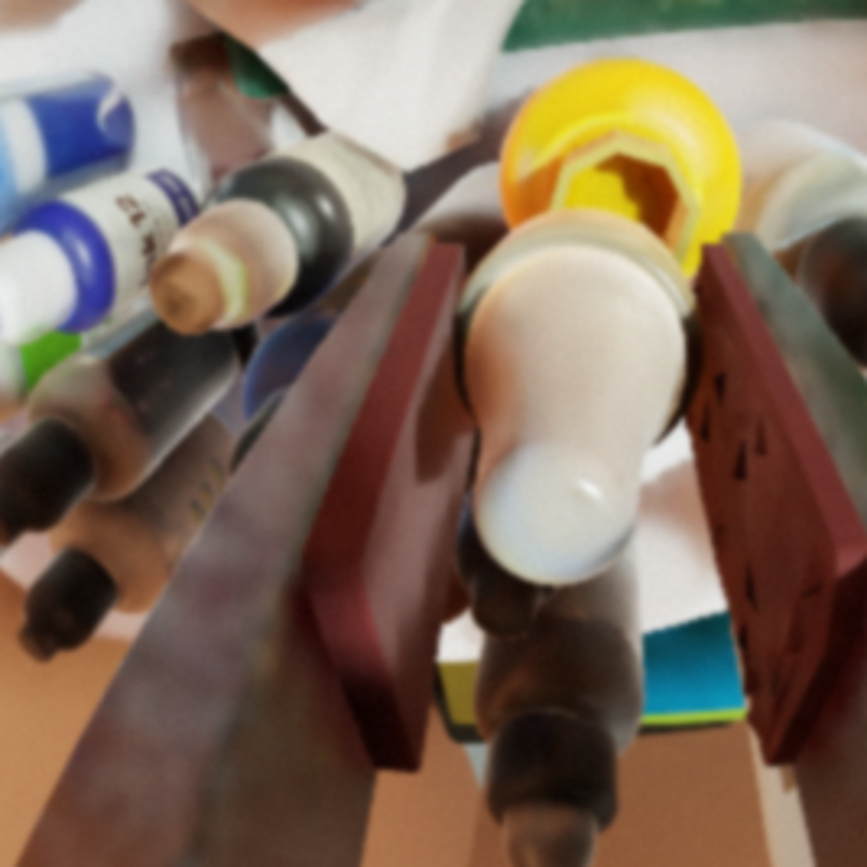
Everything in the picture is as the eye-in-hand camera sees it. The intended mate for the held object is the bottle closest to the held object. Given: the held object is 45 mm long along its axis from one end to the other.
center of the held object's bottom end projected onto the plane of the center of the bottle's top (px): (584, 284)
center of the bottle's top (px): (623, 216)
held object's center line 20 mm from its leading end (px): (573, 368)
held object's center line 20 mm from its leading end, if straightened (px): (571, 406)

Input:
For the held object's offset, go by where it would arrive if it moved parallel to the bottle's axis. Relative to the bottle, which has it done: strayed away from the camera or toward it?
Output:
away

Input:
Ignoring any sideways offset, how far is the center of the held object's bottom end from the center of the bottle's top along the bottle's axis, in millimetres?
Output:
Can't tell exactly when looking along the axis: probably 7 to 18 mm. A side view would settle it.

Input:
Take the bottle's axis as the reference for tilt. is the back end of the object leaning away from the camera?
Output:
no

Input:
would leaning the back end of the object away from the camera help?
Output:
yes
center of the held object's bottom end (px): (581, 316)
